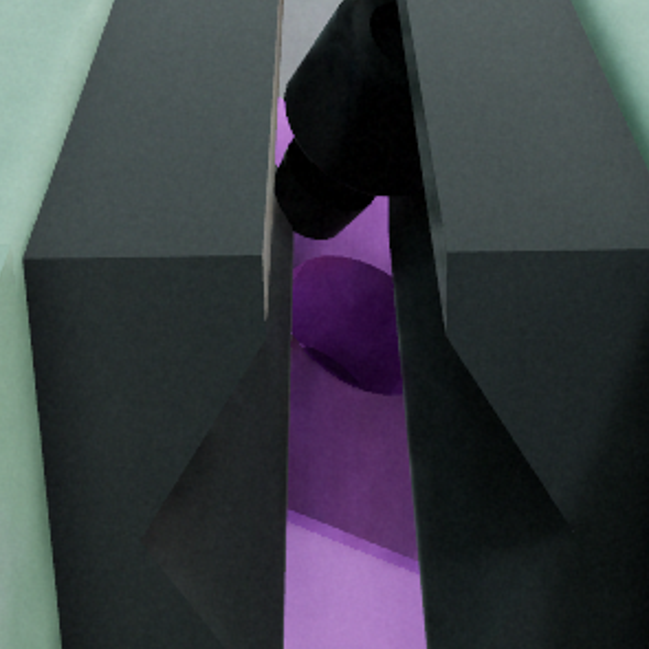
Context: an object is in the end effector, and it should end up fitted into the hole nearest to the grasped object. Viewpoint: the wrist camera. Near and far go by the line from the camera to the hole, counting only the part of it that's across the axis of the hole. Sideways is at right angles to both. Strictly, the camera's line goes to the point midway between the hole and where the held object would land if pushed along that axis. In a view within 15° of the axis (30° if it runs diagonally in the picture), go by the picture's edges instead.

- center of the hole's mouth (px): (363, 323)
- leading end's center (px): (303, 211)
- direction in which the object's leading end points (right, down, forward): [-0.49, 0.60, 0.63]
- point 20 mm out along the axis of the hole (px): (532, 92)
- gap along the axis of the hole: 3.4 mm
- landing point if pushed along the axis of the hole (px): (279, 247)
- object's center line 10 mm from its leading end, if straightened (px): (379, 94)
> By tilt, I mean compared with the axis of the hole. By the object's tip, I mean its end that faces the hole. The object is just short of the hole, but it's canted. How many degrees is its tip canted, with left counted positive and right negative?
+2°
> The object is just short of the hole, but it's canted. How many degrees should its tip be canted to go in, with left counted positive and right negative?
-2°
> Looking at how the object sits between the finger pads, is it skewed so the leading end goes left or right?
left
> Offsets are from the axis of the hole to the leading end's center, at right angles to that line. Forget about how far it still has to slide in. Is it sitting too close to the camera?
No
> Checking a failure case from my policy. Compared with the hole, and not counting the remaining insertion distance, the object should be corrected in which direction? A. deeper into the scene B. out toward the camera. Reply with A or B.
B
